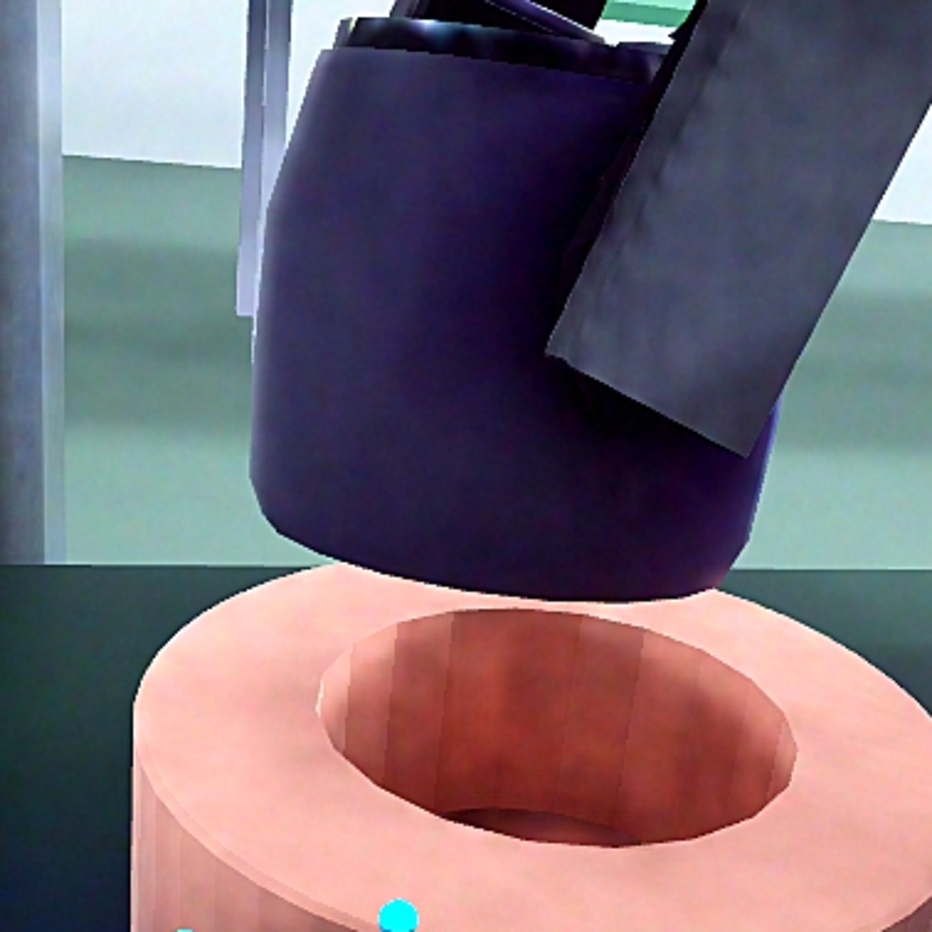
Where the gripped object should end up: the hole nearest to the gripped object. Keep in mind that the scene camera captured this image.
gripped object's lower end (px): (497, 534)
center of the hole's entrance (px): (559, 711)
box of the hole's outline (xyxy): [316, 607, 796, 848]
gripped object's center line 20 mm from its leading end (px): (524, 338)
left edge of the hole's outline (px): (319, 680)
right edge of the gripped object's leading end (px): (733, 568)
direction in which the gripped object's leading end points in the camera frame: [-0.14, 0.96, 0.26]
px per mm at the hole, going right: 9.1
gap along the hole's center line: 21 mm
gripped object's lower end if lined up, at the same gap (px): (584, 532)
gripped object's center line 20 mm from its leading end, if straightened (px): (519, 343)
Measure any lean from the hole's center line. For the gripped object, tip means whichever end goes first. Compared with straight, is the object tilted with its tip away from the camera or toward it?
It's tilted with its tip toward the camera.
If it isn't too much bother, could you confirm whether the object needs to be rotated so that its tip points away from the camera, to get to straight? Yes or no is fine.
Yes
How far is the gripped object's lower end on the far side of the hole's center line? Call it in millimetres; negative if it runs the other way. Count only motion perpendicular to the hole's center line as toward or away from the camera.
-4
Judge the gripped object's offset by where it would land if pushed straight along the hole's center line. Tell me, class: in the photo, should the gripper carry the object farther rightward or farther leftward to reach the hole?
It should carry it farther rightward.
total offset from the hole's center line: 10 mm
